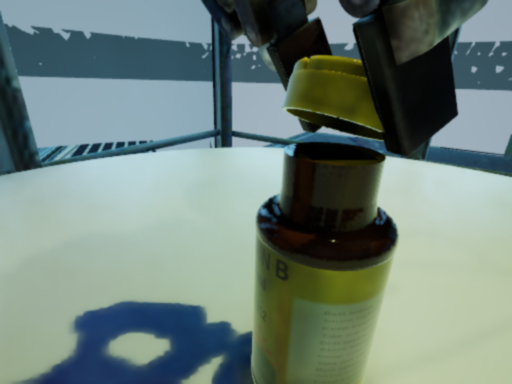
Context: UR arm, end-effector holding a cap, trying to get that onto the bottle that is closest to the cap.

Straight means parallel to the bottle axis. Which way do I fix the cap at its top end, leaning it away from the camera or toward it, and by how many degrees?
Toward the camera, 14°
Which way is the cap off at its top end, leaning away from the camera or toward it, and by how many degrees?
Away from the camera, 14°
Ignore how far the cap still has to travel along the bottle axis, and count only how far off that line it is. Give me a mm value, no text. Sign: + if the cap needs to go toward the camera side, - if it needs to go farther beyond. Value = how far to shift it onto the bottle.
7.6
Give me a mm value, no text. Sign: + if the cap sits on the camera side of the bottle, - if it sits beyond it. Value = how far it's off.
-7.6
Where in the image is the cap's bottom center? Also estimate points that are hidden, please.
(336, 125)
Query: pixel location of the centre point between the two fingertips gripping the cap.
(366, 128)
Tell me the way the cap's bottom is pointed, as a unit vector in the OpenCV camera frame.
[-0.29, 0.94, 0.19]
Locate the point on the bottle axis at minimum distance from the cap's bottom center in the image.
(335, 128)
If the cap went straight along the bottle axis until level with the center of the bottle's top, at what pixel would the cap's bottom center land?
(334, 147)
